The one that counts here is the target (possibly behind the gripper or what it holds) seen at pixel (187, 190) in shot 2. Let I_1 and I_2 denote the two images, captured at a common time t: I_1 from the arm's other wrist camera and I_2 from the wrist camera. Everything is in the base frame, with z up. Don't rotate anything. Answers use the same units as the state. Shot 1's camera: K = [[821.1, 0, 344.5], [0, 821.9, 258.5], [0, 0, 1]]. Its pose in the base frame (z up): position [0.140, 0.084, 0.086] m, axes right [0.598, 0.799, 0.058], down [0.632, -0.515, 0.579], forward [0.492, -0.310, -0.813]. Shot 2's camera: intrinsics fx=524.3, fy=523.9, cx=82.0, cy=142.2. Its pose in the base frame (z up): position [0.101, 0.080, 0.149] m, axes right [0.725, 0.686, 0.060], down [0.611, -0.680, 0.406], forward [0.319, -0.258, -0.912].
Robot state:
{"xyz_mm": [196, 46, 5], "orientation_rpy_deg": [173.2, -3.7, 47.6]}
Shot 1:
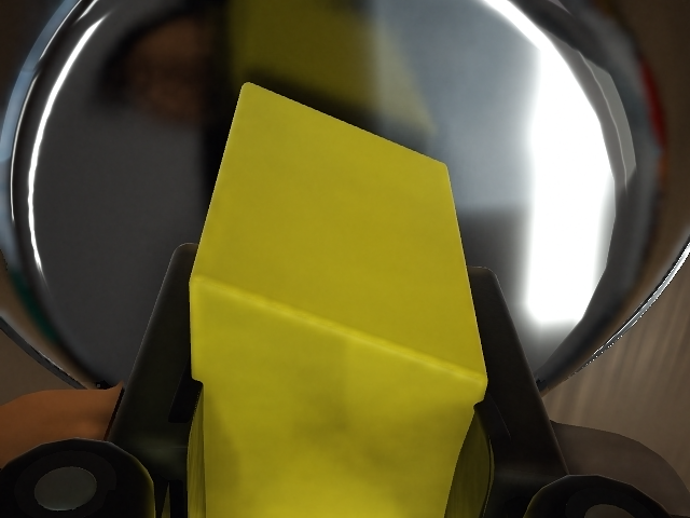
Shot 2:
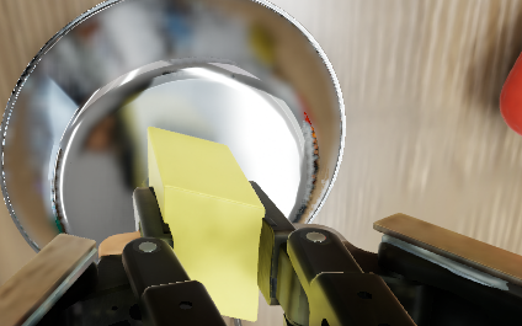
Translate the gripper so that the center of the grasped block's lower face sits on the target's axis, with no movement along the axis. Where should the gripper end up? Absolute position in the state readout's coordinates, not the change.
[199, 44, 5]
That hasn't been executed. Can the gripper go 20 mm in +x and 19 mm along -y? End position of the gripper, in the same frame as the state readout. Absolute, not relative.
[216, 27, 5]
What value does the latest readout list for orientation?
[173.2, -3.7, 47.6]
